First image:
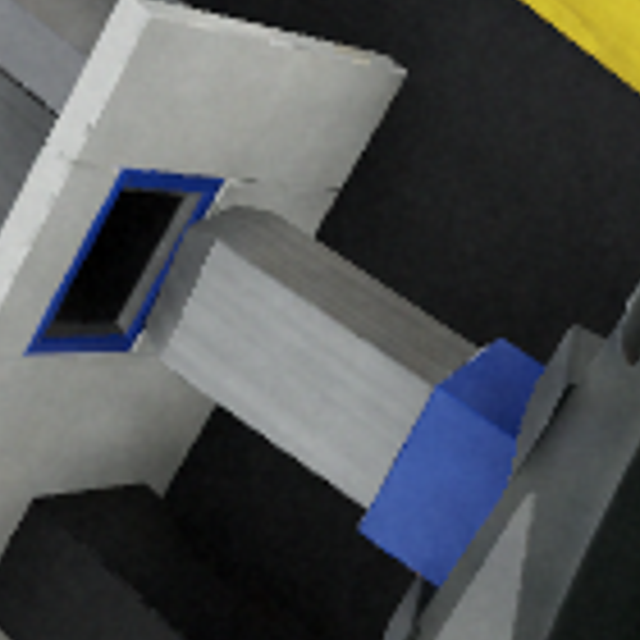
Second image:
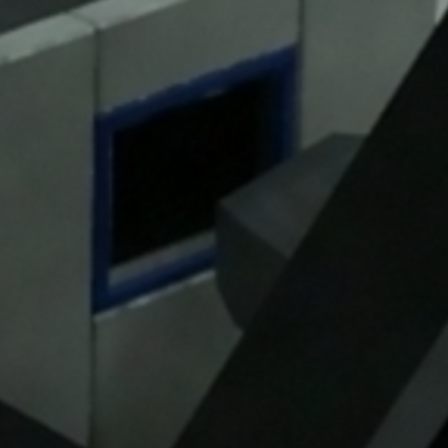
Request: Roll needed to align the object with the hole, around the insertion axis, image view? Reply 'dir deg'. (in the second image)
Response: cw 11.8

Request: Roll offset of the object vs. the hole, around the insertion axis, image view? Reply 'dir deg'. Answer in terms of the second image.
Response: ccw 11.8

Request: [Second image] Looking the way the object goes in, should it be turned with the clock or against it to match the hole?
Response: With it

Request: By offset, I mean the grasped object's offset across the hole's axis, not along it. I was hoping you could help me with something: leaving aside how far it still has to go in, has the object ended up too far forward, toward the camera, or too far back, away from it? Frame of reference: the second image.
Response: back

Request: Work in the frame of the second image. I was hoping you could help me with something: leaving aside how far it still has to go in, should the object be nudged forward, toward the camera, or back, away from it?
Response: forward

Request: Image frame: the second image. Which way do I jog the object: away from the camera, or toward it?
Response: toward

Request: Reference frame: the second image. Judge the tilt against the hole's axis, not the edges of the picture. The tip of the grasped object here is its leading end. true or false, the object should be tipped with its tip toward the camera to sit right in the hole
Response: false

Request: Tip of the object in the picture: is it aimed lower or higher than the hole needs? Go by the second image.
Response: higher

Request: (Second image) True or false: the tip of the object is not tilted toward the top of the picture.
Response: False

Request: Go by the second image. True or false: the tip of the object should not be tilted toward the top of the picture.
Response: True
